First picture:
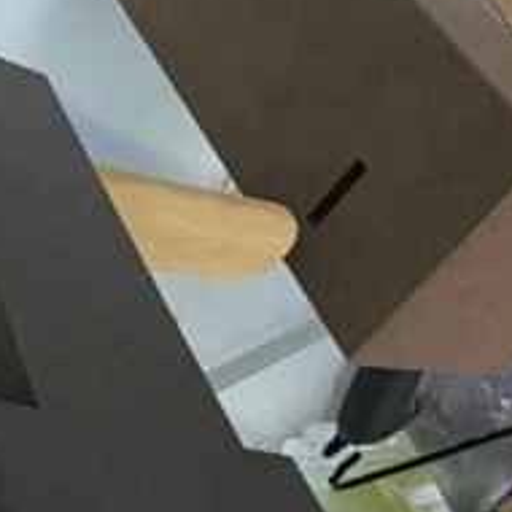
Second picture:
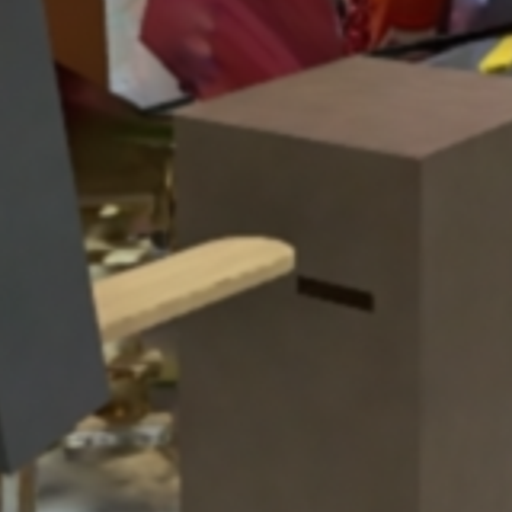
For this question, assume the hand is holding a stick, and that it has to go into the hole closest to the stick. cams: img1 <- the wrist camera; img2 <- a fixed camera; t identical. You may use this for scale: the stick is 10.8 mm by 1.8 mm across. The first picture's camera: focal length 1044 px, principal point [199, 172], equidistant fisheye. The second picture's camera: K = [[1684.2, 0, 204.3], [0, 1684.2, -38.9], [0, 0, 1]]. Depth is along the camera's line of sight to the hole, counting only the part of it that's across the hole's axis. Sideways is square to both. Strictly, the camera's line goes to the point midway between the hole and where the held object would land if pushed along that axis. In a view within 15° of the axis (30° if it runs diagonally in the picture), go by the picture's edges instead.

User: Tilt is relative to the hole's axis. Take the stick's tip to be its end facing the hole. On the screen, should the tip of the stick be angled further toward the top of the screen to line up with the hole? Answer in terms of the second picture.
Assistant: Yes

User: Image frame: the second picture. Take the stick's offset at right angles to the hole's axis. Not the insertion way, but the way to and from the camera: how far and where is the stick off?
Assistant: 7.8 mm too close to the camera

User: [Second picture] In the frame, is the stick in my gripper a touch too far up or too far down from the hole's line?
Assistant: up
